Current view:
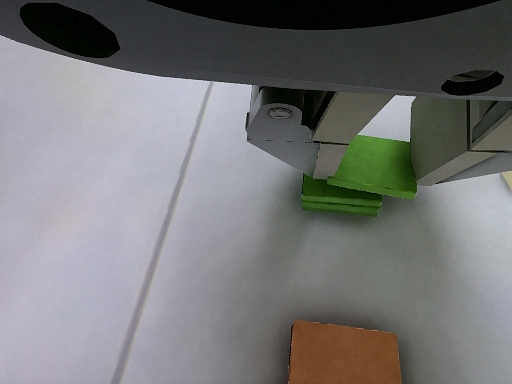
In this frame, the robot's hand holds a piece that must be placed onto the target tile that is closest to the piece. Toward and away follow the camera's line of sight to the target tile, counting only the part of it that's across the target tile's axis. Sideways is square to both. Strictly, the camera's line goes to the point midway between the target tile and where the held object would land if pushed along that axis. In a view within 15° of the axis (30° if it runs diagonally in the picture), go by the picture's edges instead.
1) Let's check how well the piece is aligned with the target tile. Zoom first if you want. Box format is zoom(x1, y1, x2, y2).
zoom(230, 80, 490, 340)
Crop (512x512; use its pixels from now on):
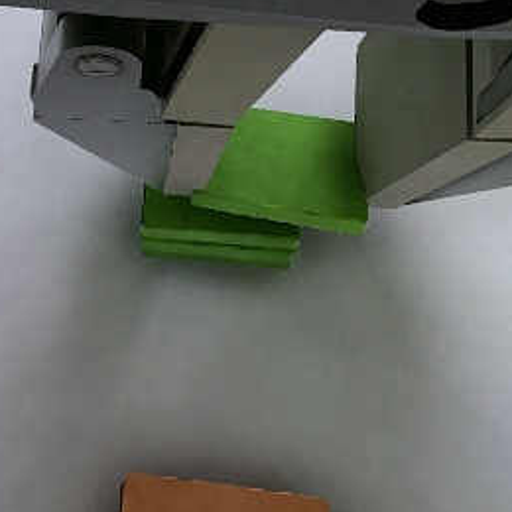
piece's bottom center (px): [280, 170]
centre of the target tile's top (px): [219, 175]
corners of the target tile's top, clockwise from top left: [149, 121], [290, 130], [302, 240], [140, 226]
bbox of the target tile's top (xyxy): [140, 121, 302, 240]
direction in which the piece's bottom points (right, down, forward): [0.04, 0.72, 0.69]
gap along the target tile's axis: 4.7 mm
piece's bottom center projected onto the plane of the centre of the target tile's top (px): [274, 189]
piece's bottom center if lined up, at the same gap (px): [223, 156]
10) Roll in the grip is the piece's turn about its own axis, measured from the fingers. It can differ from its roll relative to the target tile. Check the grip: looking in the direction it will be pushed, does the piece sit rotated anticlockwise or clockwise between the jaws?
It sits rotated clockwise between the jaws.
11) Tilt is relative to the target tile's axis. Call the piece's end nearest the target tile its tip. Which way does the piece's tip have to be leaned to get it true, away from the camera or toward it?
Away
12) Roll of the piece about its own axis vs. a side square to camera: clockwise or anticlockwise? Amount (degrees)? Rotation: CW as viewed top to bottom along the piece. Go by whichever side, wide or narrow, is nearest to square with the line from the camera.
4° anticlockwise
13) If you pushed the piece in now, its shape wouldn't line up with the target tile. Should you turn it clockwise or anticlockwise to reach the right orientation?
Turn it anticlockwise.
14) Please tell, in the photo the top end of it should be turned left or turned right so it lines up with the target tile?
right
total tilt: 6°
